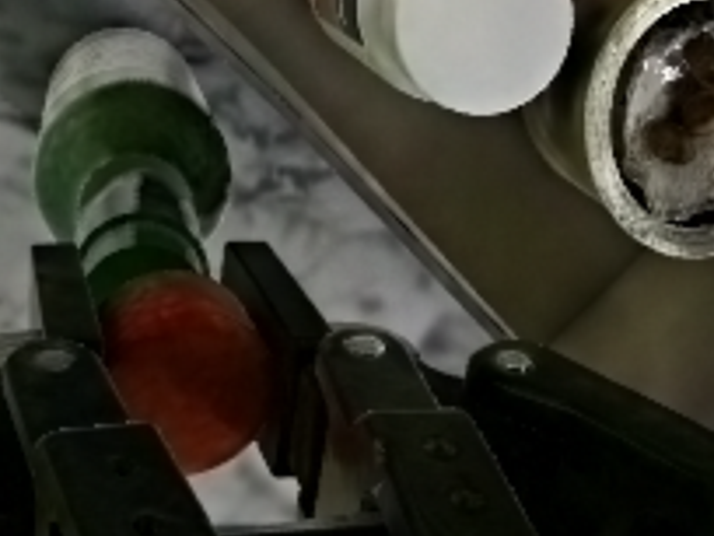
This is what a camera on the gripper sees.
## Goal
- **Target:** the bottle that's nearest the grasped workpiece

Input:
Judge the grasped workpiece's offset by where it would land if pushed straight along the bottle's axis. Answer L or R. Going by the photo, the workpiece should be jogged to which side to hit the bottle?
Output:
L

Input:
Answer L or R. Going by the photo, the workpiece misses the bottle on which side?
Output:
R

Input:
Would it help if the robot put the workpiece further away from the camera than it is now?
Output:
Yes

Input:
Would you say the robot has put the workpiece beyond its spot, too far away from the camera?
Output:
No

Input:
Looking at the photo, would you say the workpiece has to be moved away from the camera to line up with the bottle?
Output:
Yes

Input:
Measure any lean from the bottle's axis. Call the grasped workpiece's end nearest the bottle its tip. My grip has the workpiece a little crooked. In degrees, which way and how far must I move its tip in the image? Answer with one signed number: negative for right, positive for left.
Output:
-8°
